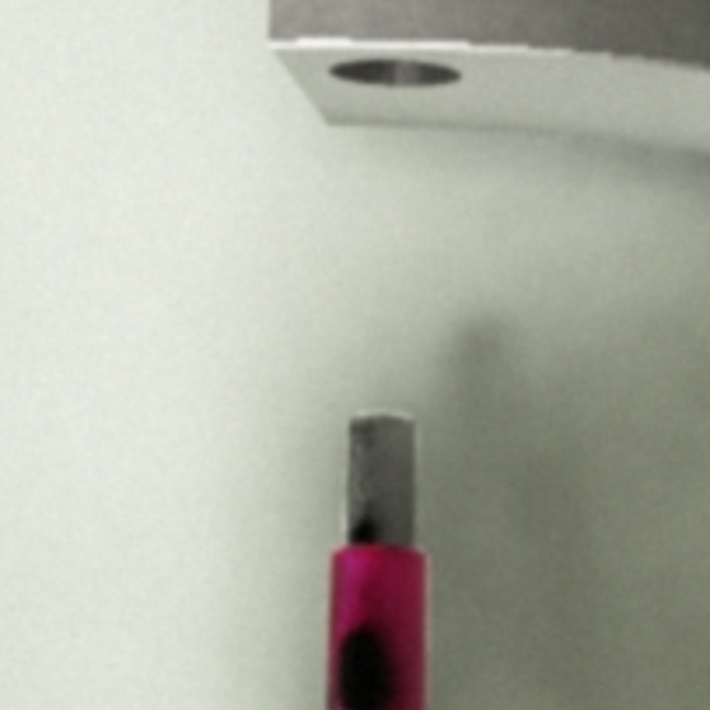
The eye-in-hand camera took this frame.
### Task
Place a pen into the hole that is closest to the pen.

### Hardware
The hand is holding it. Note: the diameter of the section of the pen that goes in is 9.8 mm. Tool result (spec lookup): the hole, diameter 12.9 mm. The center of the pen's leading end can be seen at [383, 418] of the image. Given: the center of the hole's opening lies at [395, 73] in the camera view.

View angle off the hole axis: 78°
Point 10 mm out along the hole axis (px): [390, 170]
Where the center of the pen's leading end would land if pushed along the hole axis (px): [398, 69]
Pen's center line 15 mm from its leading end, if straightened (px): [377, 567]

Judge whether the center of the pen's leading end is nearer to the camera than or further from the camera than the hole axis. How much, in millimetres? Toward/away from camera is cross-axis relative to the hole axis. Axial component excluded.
Nearer, 2.3 mm

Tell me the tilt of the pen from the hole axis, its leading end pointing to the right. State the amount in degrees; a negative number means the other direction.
-1

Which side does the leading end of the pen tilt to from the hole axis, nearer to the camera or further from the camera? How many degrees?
Further, 18°

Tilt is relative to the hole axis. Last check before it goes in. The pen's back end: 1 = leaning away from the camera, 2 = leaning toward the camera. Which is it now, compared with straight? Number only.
2
